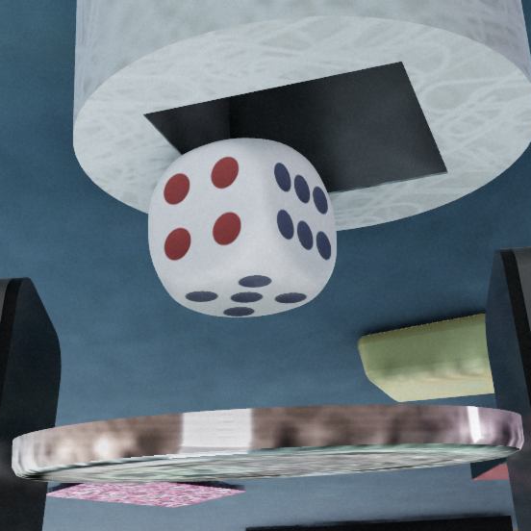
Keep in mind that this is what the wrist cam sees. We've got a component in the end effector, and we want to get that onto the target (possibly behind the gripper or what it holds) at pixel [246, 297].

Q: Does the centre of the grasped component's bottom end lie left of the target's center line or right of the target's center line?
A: Right
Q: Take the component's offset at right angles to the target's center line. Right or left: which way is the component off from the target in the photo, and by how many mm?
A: Right, 2.0 mm
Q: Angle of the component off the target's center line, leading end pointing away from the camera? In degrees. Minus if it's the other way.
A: -7.5
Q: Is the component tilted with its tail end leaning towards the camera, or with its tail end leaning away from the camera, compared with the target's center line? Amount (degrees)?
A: Away, 7.5 degrees
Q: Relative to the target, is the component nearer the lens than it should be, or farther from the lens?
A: Farther
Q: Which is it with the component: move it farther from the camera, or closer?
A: Move it closer to the camera, 6.9 mm.
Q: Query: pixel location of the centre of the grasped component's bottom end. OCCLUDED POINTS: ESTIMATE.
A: (269, 433)
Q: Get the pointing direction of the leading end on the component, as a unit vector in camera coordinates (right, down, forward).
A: [-0.05, -0.96, 0.29]
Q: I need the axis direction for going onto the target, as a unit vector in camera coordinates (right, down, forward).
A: [-0.06, -0.91, 0.41]
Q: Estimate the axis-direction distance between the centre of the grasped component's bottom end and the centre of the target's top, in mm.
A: 15.0 mm
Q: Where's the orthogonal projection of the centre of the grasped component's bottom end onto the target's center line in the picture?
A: (251, 421)
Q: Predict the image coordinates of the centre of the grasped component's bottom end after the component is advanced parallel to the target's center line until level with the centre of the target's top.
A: (263, 314)
